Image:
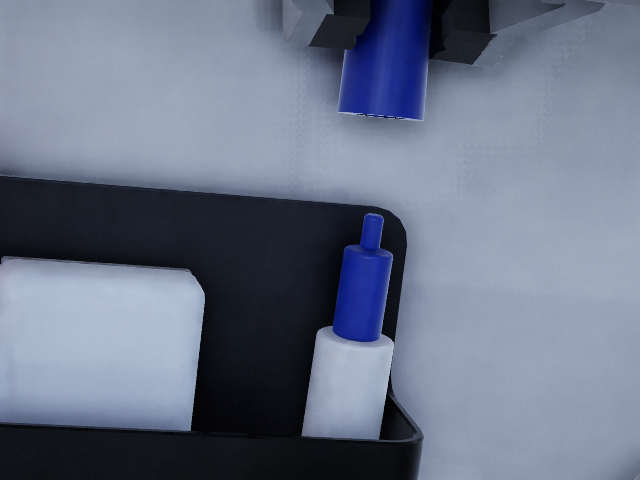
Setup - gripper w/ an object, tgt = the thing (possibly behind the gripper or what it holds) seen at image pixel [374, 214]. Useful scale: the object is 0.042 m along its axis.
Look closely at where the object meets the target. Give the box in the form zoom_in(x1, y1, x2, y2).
zoom_in(190, 0, 560, 370)
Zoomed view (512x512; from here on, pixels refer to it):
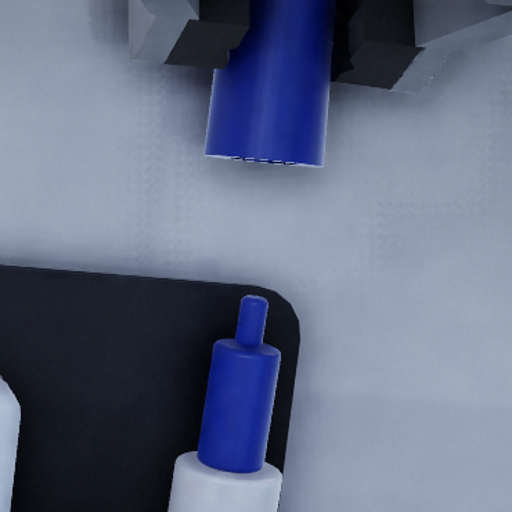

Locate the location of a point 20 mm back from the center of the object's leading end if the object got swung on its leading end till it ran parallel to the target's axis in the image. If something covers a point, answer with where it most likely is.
[280, 34]

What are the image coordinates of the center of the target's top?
[255, 297]

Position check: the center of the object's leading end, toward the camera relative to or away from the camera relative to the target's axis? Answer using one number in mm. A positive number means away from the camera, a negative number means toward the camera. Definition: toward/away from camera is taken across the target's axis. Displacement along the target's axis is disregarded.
0

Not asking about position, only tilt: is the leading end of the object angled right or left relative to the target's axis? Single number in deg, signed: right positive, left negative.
2

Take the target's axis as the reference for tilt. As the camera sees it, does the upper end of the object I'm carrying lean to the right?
No

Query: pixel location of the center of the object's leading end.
[263, 161]

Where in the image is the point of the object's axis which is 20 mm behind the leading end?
[276, 34]

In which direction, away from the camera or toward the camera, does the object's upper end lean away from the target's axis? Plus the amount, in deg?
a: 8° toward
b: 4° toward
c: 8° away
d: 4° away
c

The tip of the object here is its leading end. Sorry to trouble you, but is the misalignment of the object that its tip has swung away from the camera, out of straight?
No

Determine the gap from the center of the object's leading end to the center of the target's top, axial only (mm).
22 mm

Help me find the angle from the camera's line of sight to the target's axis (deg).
80°

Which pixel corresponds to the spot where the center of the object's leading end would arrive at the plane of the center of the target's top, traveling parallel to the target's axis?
[245, 296]

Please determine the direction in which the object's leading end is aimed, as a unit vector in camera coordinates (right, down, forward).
[-0.10, 0.99, 0.05]

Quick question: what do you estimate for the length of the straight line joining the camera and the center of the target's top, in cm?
34.7 cm
